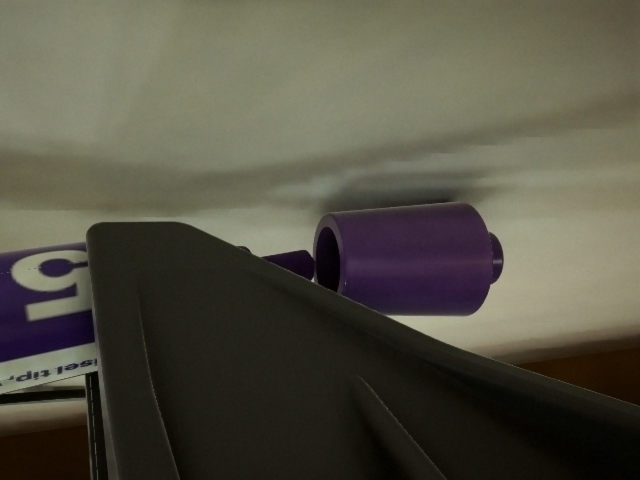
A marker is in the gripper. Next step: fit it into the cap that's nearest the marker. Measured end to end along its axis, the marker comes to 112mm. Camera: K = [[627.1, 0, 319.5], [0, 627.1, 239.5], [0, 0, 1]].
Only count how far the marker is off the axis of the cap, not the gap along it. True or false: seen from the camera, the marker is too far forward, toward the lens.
False
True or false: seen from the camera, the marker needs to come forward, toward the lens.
True
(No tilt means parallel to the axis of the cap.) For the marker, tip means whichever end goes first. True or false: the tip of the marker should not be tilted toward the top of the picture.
True
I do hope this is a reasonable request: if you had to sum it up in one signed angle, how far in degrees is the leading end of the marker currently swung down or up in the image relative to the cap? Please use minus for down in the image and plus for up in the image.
+7°
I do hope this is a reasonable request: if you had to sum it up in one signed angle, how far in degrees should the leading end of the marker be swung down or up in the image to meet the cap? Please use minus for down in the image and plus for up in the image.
-7°
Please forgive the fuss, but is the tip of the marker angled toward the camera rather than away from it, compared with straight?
No
